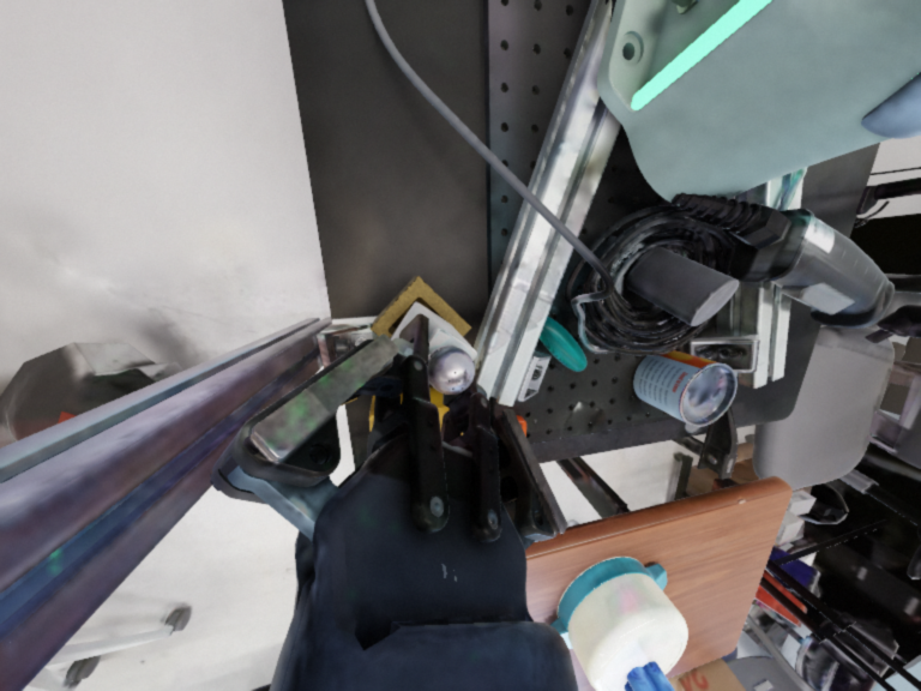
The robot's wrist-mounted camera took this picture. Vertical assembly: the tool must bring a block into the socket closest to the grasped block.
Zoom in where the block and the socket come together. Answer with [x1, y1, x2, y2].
[370, 260, 520, 410]
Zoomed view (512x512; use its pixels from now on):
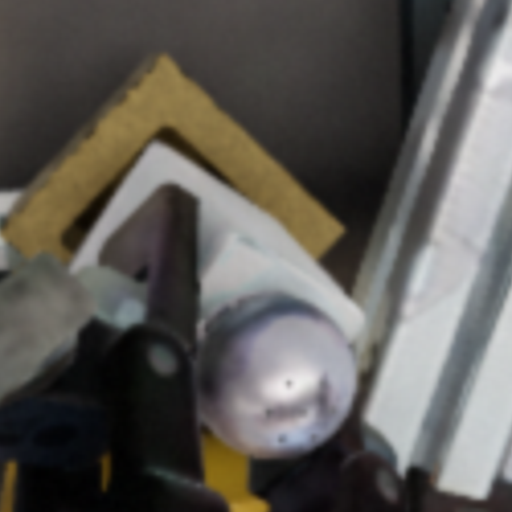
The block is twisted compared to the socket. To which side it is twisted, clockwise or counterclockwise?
Counterclockwise
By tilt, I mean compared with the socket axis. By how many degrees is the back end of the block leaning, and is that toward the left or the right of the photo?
8°, toward the right.
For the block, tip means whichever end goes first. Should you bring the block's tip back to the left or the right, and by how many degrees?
The right, 8°
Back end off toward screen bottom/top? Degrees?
Toward screen bottom, 5°
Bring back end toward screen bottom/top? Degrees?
Toward screen top, 5°
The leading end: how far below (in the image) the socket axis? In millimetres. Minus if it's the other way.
1.0
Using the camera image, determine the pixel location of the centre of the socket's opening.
(171, 234)
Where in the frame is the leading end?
(173, 247)
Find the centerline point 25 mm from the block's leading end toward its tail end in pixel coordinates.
(203, 285)
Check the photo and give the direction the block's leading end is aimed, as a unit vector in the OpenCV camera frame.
[-0.35, -0.33, 0.87]
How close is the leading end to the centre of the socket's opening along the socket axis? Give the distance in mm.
Hard to tell from nearly end-on: roughly 0 to 18 mm. A look from the side would help.
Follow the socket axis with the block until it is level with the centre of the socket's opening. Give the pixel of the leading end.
(170, 238)
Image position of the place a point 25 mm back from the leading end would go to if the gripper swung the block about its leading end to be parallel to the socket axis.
(183, 275)
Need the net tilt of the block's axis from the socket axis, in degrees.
10
